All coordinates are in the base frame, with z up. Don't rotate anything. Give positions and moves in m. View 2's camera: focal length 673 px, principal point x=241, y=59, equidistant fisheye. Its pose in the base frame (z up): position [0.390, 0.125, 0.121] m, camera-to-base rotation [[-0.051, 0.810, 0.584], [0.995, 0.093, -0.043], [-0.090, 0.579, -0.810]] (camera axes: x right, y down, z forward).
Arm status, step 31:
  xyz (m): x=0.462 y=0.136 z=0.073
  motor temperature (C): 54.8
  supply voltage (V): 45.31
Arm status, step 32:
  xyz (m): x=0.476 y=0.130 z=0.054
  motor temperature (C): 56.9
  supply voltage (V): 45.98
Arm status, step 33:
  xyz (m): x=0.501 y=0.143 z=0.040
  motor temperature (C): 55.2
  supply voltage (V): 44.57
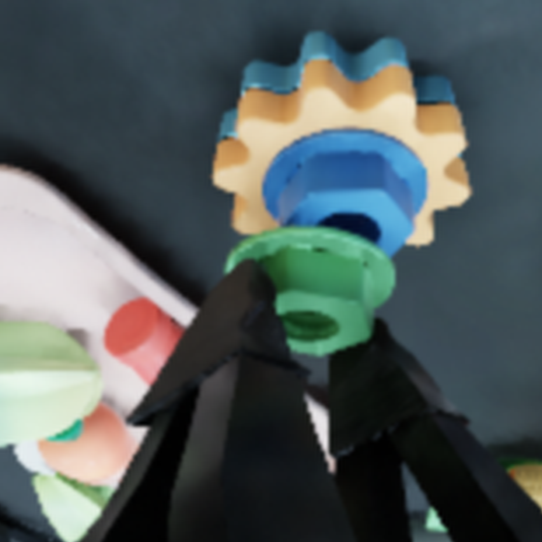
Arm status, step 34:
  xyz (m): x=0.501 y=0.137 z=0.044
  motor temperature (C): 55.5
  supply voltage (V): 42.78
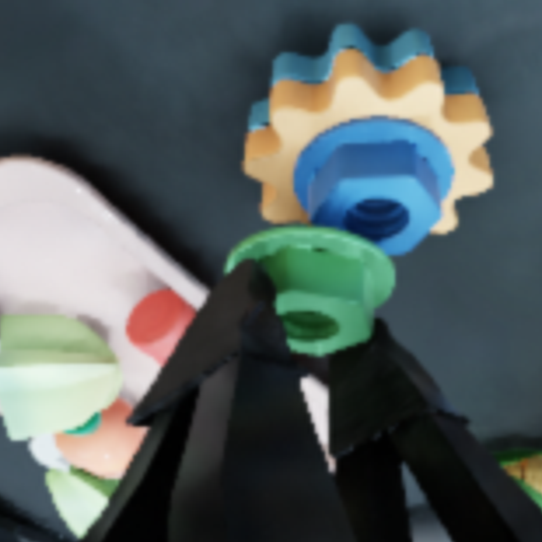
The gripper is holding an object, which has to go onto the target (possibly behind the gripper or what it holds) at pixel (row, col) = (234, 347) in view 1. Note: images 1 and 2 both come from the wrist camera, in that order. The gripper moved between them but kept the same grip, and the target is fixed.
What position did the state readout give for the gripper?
x=0.501 y=0.137 z=0.044
